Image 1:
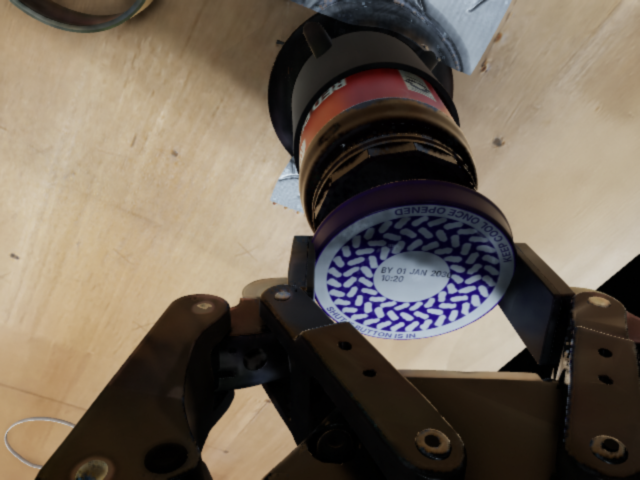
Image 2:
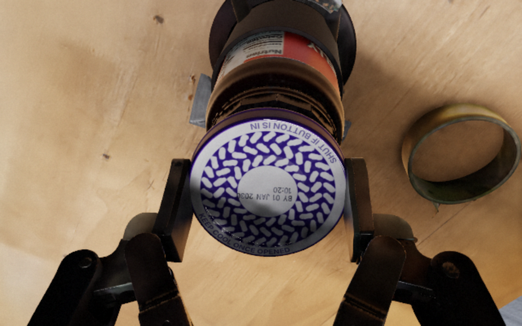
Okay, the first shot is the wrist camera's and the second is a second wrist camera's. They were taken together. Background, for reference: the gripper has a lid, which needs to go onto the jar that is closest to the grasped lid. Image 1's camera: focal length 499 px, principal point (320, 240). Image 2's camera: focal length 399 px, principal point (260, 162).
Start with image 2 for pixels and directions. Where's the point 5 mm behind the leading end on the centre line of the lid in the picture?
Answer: (267, 188)
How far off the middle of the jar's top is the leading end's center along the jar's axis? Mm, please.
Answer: 18.3 mm
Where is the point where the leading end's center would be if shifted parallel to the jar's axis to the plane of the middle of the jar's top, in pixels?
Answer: (270, 157)
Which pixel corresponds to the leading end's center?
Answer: (267, 182)
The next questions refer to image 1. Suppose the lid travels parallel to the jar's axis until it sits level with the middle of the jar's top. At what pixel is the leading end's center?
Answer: (399, 228)
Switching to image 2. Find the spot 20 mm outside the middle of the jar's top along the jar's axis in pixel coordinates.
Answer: (269, 186)
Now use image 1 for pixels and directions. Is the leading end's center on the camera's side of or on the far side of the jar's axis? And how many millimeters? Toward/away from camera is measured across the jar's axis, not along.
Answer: far side, 1.0 mm
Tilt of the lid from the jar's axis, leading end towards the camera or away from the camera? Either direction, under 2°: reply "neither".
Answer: towards
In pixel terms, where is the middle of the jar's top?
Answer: (398, 226)
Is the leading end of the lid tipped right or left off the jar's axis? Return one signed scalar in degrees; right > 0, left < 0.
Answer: 5
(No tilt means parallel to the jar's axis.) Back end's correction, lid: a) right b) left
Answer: a
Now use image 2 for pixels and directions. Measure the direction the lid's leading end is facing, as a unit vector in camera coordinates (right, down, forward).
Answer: [0.04, -0.45, 0.89]
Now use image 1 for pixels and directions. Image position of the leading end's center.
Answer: (408, 259)
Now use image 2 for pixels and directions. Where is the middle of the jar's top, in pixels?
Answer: (271, 158)
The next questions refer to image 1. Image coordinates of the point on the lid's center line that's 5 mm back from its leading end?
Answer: (410, 270)
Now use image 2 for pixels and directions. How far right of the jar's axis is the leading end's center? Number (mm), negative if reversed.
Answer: -0.7
